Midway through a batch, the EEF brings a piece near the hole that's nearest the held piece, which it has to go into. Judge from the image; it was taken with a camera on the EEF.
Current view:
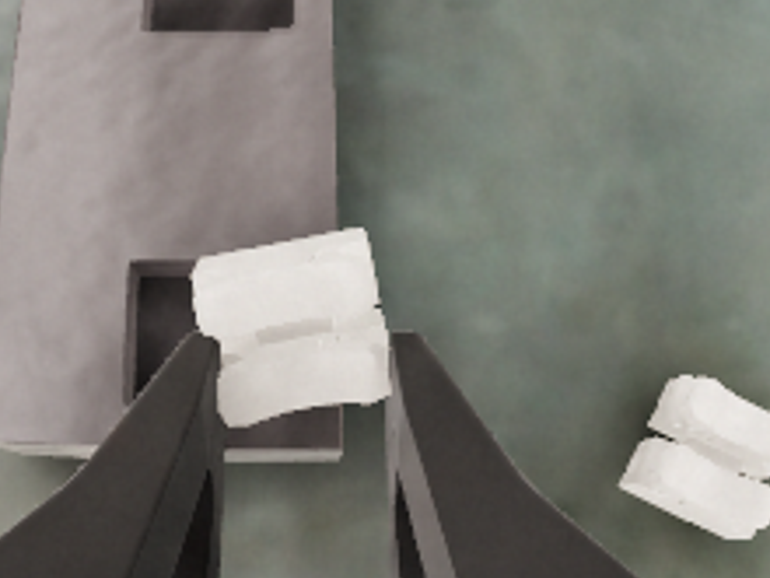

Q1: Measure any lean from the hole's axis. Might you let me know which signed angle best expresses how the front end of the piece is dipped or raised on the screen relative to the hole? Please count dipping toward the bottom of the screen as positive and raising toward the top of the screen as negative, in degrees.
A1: -27°
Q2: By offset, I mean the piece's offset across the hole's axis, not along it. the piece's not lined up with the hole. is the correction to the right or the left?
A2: to the left
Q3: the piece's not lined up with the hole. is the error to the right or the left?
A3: to the right
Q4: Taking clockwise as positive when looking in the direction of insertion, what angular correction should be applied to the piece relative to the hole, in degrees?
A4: 11°
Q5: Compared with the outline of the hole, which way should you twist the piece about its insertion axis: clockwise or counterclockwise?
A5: Twist it clockwise.
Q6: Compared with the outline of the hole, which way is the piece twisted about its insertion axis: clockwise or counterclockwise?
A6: It's twisted counterclockwise.
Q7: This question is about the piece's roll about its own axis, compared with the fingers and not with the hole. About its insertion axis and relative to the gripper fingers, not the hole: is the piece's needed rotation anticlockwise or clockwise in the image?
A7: clockwise
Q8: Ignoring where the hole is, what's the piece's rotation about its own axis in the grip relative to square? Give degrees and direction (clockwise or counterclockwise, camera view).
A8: 11° counterclockwise
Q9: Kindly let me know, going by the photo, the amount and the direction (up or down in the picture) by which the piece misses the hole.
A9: Up, 1.2 mm
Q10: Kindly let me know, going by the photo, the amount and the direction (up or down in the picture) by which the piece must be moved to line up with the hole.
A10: Down, 1.2 mm
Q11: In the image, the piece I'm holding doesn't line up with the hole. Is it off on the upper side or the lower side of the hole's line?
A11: upper
